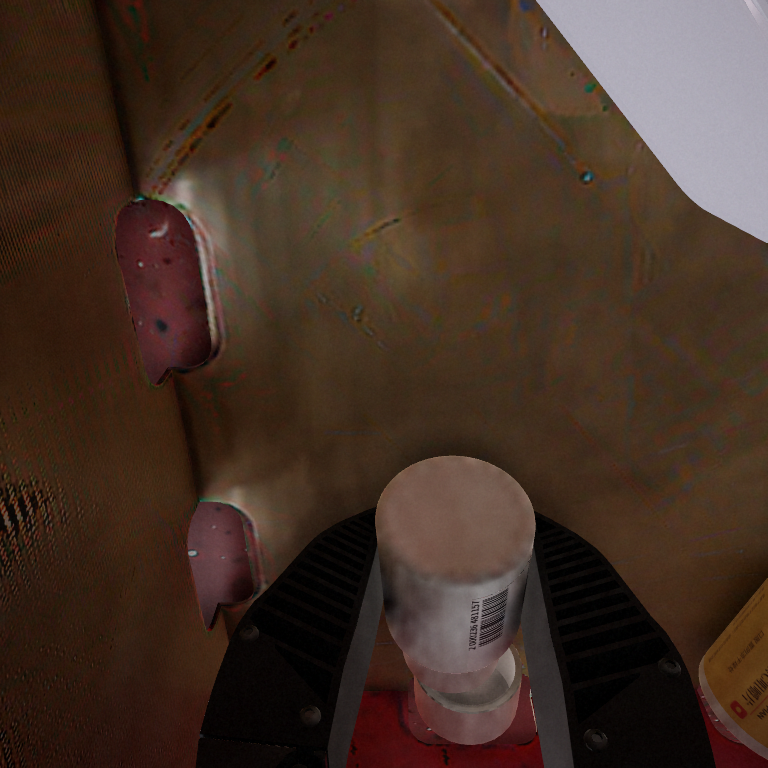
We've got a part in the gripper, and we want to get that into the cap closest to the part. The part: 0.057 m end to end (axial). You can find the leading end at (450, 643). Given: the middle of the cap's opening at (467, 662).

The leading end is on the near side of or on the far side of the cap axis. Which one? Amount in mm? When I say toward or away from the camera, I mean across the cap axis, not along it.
Near side, 3.0 mm
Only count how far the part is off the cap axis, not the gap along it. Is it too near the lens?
Yes
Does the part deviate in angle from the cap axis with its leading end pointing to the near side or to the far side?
Far side
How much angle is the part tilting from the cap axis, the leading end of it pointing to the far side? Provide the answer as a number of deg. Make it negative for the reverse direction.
12
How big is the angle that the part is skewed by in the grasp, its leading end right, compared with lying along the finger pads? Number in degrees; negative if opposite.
0
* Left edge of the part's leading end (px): (402, 639)
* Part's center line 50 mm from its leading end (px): (454, 531)
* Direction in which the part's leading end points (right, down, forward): [0.05, 0.75, 0.66]
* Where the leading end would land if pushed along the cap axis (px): (449, 670)
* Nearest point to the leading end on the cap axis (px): (468, 636)
